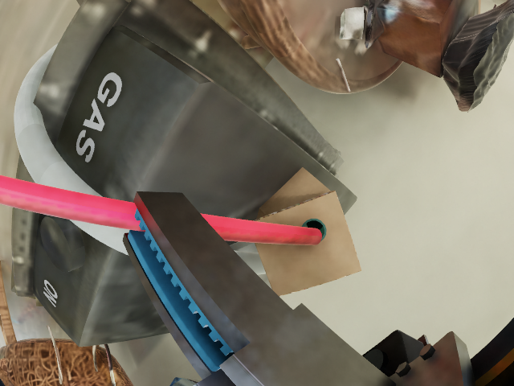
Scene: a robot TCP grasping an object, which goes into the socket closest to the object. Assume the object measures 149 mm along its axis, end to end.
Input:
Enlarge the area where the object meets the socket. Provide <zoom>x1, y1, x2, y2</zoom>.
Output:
<zoom>280, 190, 380, 290</zoom>
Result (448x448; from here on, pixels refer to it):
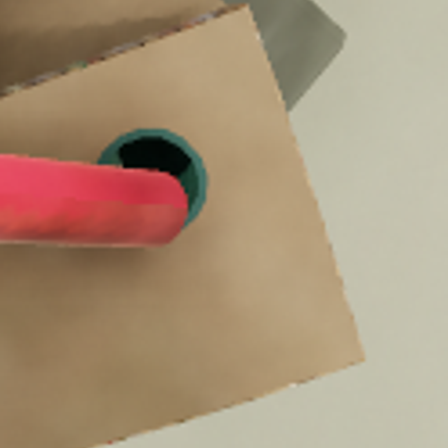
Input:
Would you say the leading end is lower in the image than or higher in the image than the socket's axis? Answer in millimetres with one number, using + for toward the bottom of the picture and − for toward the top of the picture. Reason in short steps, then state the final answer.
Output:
Leading end at (154, 209), socket at (150, 184)
Gap along the axis ≈ 4.1 mm
Pushed straight in, it lands at (155, 203)
Its miss has a component of 19.4 px toward the bottom of the picture
Scale that way ≈ 7.43 px/mm
Offset = 19.4 / 7.43 = 2.6 mm
Final answer: 2.6
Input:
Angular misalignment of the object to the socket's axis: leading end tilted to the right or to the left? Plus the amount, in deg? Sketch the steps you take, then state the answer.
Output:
Leading end at (154, 209)
20 mm back along its center line: (57, 202)
If it were straight, that would be at (150, 242)
The difference has a component of 96.6 px to the left
At about 8.93 px/mm, that's 96.6 / 8.93 = 10.8 mm
Its tail end leans asin(10.8 / 20) = 33° that way, so its leading end points to the right
Final answer: 33° right
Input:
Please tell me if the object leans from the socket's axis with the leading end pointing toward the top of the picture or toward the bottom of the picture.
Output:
down
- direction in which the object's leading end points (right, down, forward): [0.74, 0.18, 0.65]
